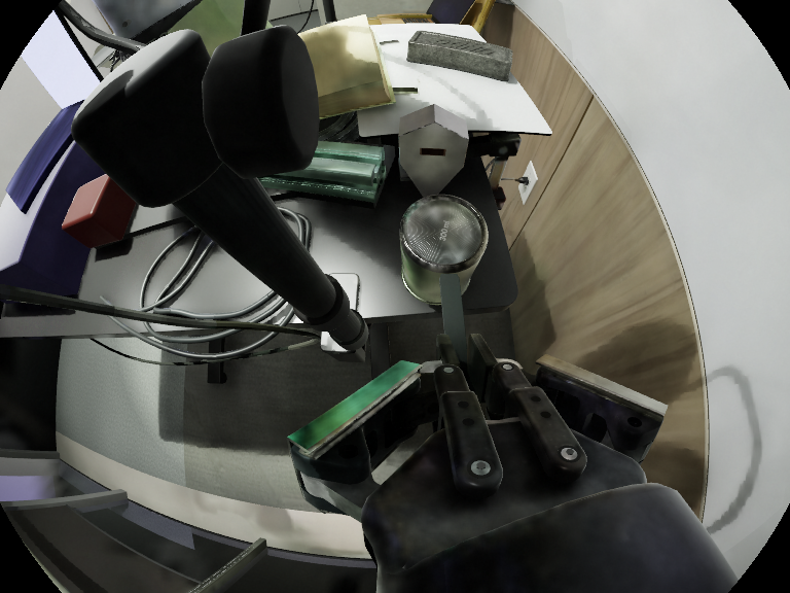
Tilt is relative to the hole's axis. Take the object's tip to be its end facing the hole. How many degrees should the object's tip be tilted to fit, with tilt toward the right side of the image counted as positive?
5°
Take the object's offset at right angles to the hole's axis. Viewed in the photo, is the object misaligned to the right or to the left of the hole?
Right
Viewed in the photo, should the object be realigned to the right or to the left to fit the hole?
Left
